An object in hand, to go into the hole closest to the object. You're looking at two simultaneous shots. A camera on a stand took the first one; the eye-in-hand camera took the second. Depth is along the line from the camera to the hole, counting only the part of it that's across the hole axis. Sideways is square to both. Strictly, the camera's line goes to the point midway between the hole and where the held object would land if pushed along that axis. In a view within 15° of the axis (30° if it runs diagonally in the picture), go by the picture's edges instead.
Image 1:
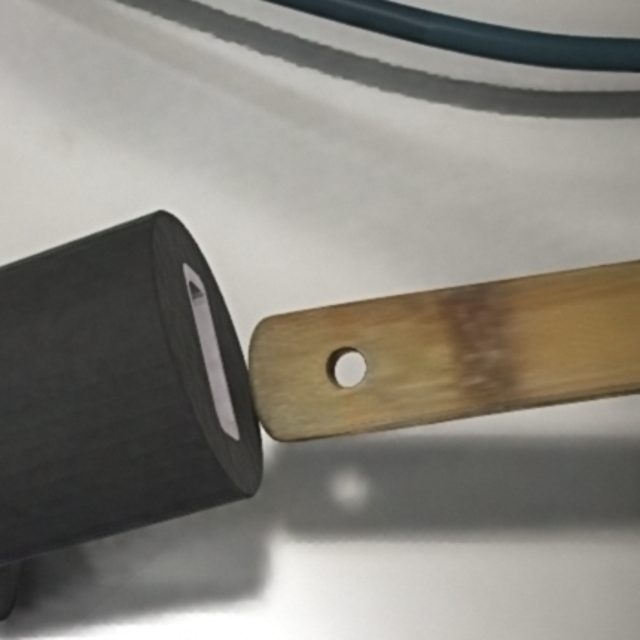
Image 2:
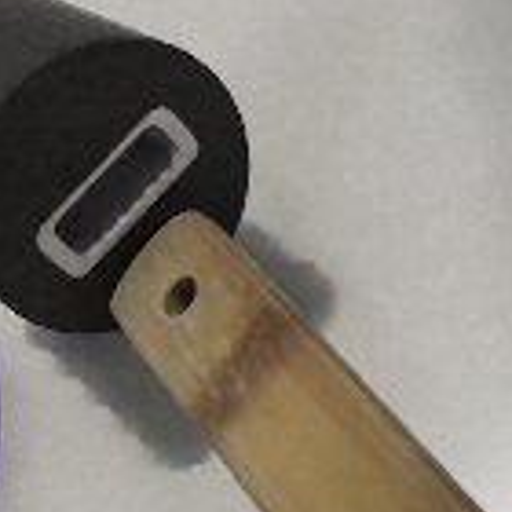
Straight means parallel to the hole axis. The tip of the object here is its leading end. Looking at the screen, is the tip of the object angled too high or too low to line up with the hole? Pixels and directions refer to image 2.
Too high

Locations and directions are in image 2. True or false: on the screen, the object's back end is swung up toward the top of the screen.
False

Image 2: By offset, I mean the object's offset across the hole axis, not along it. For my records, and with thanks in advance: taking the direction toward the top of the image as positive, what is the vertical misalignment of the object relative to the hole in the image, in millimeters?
-6 mm

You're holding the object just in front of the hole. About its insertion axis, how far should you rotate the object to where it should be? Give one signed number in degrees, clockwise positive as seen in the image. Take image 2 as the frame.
+10.3°

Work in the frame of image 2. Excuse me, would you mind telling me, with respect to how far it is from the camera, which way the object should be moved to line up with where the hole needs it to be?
Nearer the camera

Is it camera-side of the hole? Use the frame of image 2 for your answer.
No.
